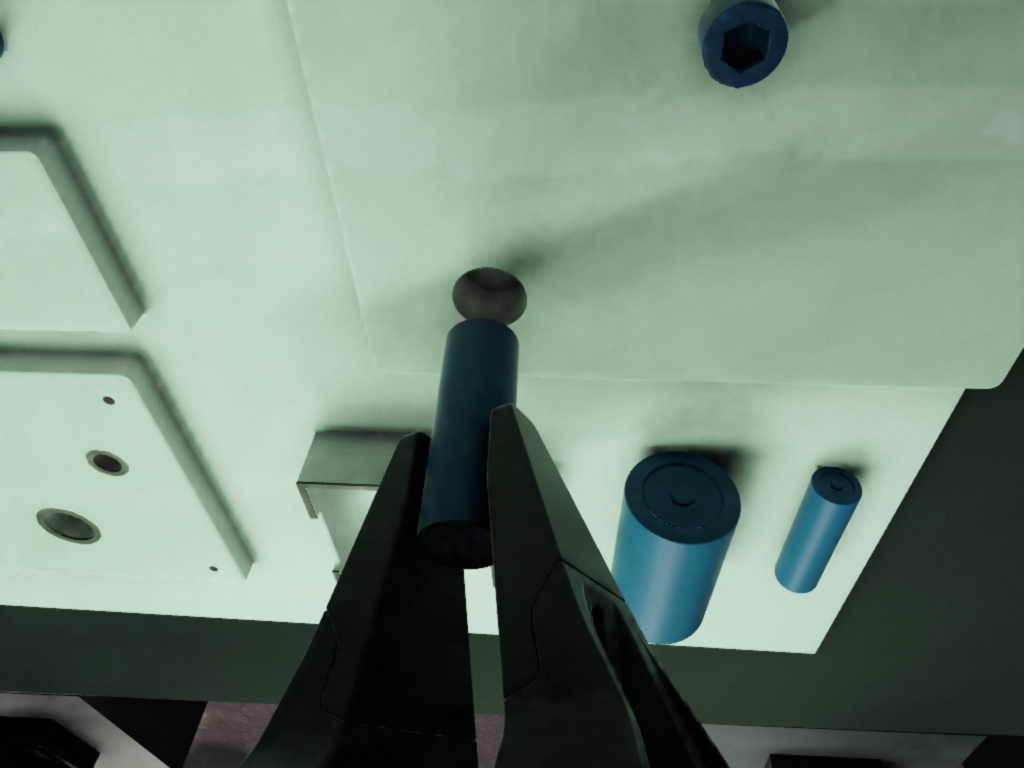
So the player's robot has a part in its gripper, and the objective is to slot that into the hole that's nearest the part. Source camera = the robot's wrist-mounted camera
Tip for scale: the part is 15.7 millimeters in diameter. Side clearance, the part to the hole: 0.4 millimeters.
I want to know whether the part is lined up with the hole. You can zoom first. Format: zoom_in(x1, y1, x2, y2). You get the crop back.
zoom_in(240, 230, 670, 660)
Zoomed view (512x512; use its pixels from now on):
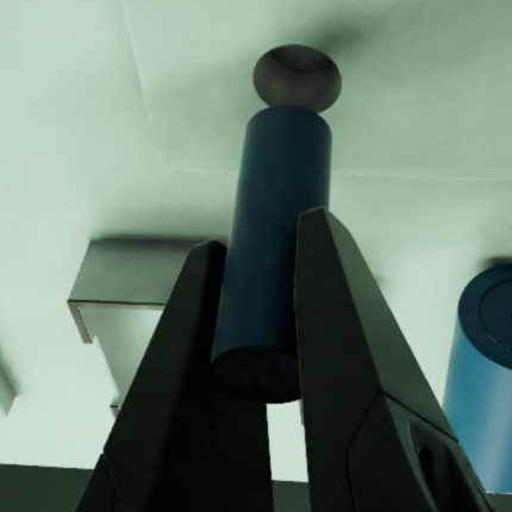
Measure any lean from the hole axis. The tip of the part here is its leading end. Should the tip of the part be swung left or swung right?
It should be swung right.
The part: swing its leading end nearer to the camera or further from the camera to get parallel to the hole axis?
Further
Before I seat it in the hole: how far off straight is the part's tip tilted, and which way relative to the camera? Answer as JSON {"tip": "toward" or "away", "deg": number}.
{"tip": "toward", "deg": 2}
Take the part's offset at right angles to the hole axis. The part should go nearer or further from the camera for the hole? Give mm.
Nearer, 1.8 mm.
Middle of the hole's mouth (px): (297, 81)
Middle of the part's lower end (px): (288, 135)
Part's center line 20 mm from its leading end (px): (280, 220)
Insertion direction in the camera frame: [0.08, -0.70, 0.71]
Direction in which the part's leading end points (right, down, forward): [0.04, -0.73, 0.68]
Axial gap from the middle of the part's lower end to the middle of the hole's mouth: 13.4 mm
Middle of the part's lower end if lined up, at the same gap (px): (289, 127)
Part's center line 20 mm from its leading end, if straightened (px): (274, 216)
